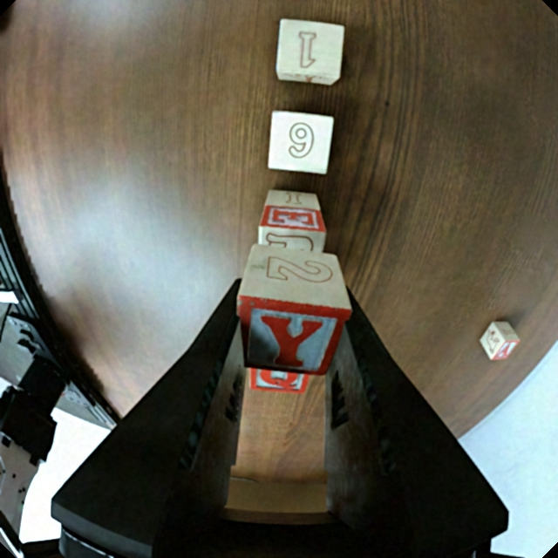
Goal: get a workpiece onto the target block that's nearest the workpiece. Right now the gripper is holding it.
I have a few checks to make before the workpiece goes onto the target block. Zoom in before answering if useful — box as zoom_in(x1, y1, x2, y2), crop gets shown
zoom_in(180, 190, 370, 380)
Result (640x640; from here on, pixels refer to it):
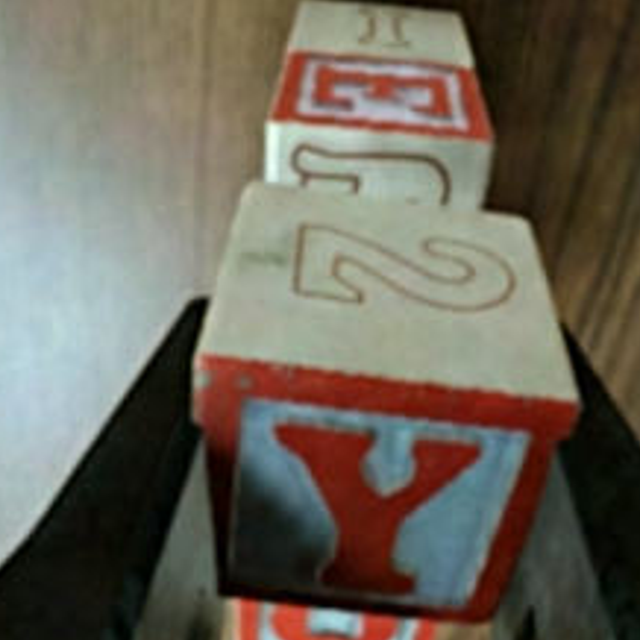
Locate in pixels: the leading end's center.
[369, 315]
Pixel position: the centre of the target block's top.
[370, 231]
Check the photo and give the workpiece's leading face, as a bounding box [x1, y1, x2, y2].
[226, 175, 533, 430]
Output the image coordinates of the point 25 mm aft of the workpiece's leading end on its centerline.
[365, 473]
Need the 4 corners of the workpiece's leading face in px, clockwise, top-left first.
[245, 175], [533, 217], [471, 430], [226, 399]
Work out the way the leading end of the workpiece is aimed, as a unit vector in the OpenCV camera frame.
[0.04, -0.55, 0.84]
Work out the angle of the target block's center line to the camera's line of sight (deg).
30 degrees
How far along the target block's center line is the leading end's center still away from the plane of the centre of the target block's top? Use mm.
24.1 mm
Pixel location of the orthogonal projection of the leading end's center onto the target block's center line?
[368, 337]
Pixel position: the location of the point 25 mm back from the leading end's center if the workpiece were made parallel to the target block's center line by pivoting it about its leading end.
[364, 477]
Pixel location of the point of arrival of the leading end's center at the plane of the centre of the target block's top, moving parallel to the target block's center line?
[371, 210]
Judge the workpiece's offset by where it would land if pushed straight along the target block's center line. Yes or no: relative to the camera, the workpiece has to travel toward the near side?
No
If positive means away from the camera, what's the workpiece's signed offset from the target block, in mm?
-3.2 mm
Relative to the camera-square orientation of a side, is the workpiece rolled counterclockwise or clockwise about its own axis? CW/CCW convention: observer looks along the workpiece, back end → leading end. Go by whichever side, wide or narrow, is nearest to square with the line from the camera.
clockwise
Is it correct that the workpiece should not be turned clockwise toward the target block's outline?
Yes
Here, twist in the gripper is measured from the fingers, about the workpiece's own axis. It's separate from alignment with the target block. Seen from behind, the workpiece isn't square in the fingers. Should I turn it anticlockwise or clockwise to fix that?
anticlockwise
